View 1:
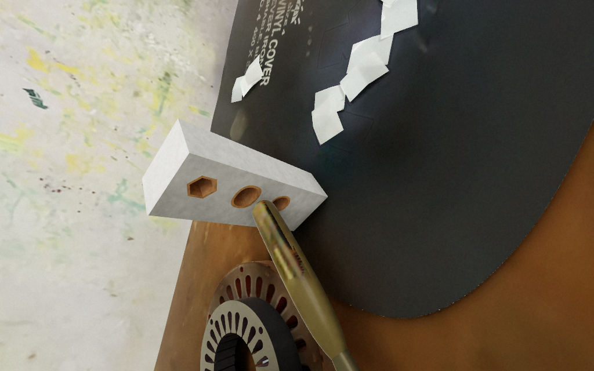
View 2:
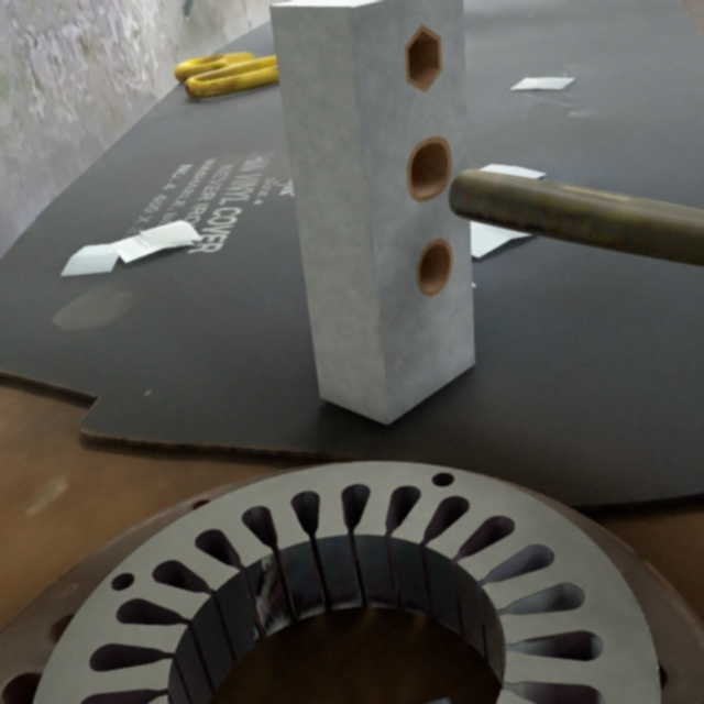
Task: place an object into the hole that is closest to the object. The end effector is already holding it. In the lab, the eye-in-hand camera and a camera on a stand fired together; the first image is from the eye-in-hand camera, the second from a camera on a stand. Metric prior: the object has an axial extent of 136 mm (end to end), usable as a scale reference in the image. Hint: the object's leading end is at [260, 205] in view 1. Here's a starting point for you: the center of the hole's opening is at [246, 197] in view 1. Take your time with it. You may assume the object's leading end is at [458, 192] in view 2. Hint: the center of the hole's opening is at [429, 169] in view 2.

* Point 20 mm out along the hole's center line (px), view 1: [260, 227]
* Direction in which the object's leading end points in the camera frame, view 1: [-0.46, -0.69, 0.56]
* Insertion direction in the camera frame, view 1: [-0.45, -0.69, 0.57]
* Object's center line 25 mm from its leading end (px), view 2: [552, 210]
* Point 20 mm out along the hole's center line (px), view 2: [501, 180]
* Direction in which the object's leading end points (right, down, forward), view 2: [-0.74, -0.27, 0.62]
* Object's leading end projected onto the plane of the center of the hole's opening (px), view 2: [436, 188]
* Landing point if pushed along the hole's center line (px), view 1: [256, 196]
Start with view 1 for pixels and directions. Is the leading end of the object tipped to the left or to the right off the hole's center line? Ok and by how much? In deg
1.0° left
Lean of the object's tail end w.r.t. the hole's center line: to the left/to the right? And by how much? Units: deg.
1.0° right
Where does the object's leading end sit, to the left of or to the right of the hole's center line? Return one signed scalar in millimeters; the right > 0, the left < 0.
+4.9
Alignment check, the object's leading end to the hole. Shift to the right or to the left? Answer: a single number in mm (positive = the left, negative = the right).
+4.9
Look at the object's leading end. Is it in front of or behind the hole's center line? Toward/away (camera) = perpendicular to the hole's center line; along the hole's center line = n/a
Behind
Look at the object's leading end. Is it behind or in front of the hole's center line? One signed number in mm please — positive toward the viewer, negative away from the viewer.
-2.8
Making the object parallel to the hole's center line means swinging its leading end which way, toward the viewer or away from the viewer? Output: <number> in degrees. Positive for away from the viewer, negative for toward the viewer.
+0.5
